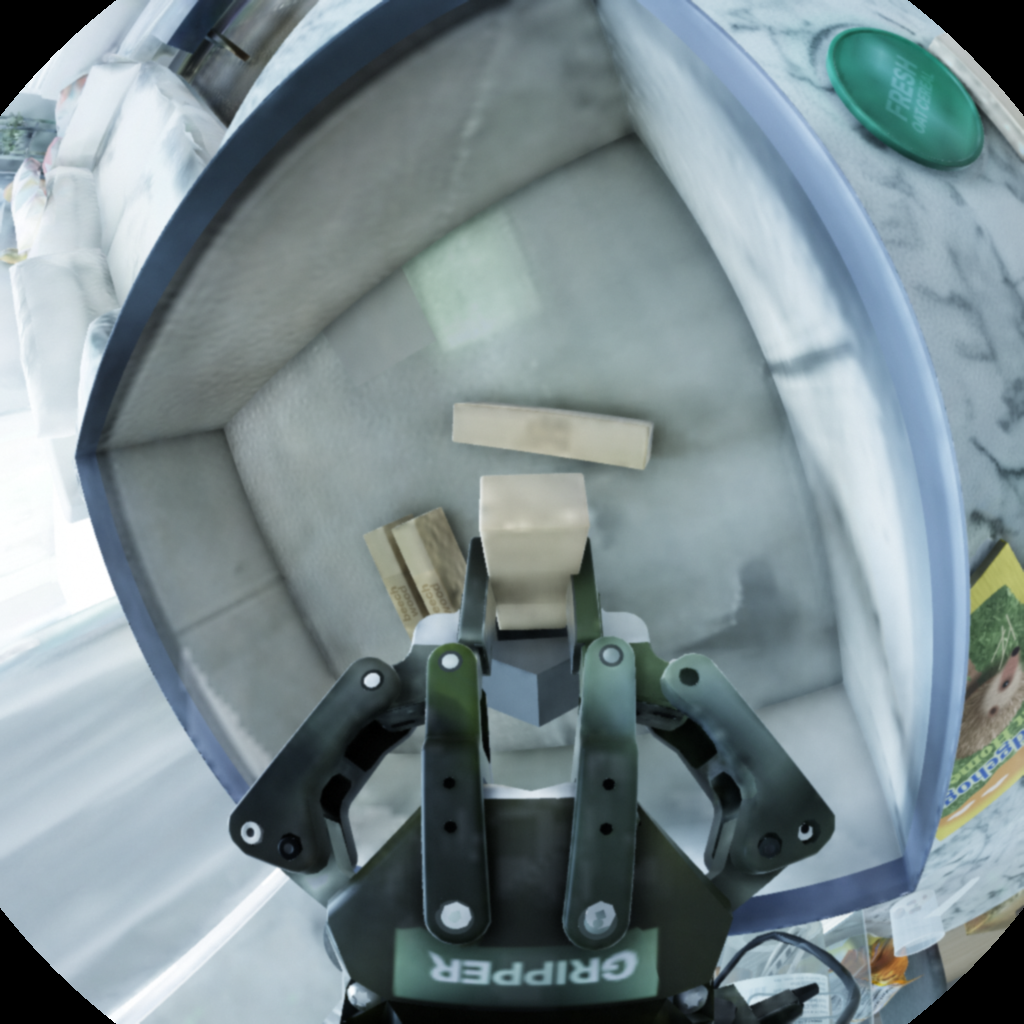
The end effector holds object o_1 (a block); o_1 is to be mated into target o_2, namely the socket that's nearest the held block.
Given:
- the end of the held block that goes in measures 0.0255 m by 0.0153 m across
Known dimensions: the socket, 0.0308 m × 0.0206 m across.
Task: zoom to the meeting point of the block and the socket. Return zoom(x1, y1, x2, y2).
zoom(390, 340, 720, 670)
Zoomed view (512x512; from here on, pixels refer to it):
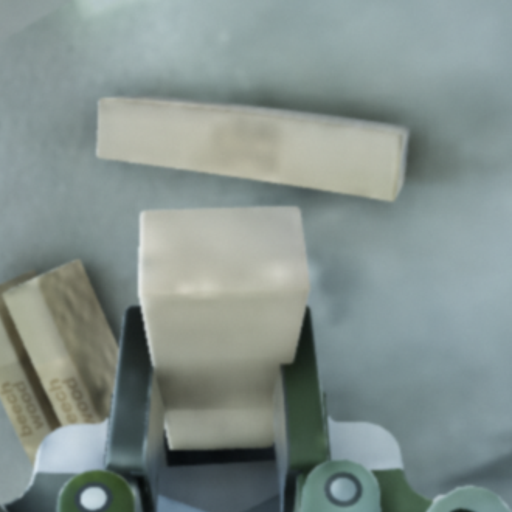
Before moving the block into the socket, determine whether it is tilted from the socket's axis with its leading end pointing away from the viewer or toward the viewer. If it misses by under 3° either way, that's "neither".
Away
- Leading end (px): [220, 420]
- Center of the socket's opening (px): [222, 435]
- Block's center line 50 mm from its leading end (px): [214, 327]
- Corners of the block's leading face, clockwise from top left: [169, 393], [270, 390], [273, 448], [168, 451]
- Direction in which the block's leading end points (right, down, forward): [0.06, 0.53, 0.85]
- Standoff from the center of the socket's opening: 5.3 mm
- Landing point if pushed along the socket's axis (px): [221, 436]
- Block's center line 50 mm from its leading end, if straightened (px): [209, 231]
